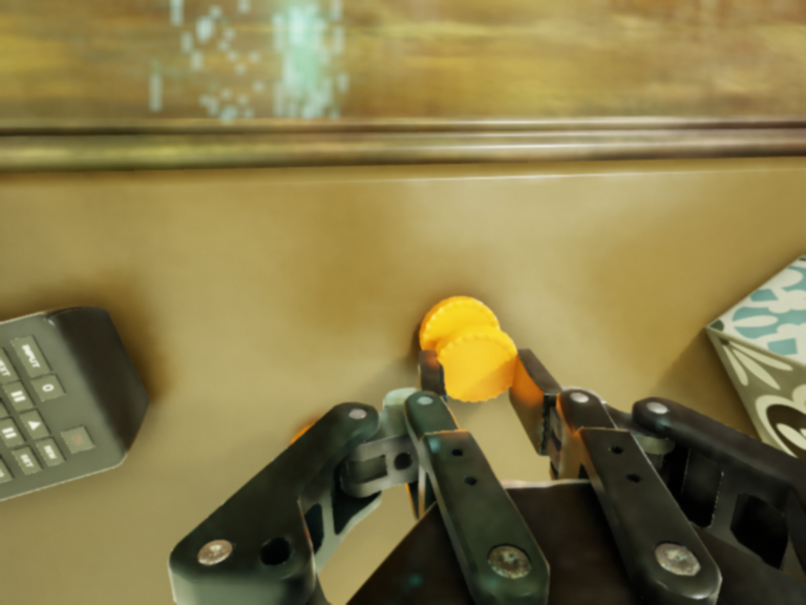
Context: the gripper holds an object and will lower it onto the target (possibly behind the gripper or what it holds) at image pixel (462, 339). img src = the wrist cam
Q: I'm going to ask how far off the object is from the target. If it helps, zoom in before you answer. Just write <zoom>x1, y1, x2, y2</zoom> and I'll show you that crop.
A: <zoom>400, 270, 590, 460</zoom>
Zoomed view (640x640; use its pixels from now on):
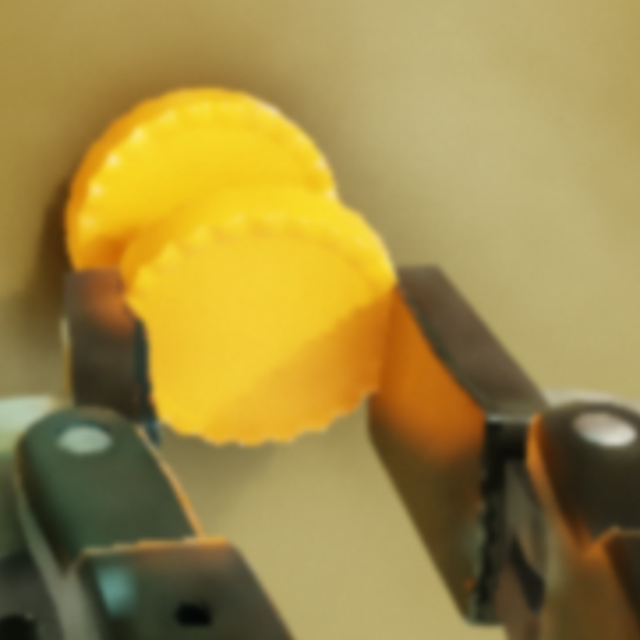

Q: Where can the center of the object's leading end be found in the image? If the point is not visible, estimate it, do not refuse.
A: (249, 299)

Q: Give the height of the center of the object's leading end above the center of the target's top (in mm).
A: 9 mm

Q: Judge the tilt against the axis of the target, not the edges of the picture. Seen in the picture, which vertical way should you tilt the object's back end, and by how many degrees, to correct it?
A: Up, 14.9°

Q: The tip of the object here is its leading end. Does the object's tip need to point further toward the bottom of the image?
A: Yes

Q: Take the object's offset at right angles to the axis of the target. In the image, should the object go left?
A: Yes

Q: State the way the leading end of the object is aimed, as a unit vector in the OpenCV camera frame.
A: [-0.01, -0.51, 0.86]

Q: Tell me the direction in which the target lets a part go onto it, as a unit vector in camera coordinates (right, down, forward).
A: [-0.17, -0.27, 0.95]

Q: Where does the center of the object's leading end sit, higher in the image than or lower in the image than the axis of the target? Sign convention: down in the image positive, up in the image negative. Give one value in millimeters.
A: +5

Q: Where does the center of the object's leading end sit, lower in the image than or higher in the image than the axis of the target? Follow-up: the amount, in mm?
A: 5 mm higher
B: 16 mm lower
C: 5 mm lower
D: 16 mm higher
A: C

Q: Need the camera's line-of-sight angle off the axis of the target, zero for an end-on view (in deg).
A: 26.9°

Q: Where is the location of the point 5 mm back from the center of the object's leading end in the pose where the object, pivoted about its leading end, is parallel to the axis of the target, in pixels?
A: (263, 317)

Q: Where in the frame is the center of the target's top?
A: (210, 234)

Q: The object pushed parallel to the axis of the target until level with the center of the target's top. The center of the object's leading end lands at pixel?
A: (226, 271)

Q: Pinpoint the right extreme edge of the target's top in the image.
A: (341, 226)

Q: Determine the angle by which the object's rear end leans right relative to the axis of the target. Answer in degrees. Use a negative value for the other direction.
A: -8.7

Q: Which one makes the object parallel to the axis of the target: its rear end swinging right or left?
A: right
